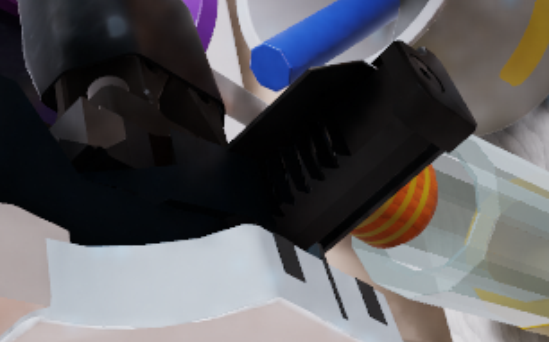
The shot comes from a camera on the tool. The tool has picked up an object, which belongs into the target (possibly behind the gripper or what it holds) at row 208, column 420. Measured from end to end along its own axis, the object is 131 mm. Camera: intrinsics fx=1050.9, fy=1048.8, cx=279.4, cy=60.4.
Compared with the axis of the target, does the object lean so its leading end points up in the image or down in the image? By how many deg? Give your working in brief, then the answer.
Leading end at (403, 205)
50 mm back along its center line: (268, 121)
If it were straight, that would be at (275, 158)
The difference has a component of 32.6 px up in the image
At about 4.54 px/mm, that's 32.6 / 4.54 = 7.2 mm
Its rear end leans asin(7.2 / 50) = 8° that way, so its leading end points down in the image
=> 8 degrees down
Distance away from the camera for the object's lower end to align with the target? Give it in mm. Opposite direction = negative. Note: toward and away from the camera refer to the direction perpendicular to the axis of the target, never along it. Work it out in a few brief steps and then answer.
Leading end at (403, 205), target at (420, 208)
Gap along the axis ≈ 13.5 mm
Pushed straight in, it lands at (433, 215)
Its miss has a component of 14.4 px closer to the camera
Scale that way ≈ 3.19 px/mm
Offset = 14.4 / 3.19 = 4.5 mm
=> 4.5
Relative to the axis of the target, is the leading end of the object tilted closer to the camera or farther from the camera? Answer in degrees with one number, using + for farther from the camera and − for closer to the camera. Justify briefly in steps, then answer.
Leading end at (403, 205)
50 mm back along its center line: (268, 121)
If it were straight, that would be at (275, 158)
The difference has a component of 22.3 px farther from the camera
At about 3.26 px/mm, that's 22.3 / 3.26 = 6.8 mm
Its rear end leans asin(6.8 / 50) = 8° that way, so its leading end points closer to the camera
=> -8
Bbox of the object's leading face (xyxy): [368, 163, 441, 248]
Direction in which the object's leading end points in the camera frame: [0.68, 0.45, 0.58]
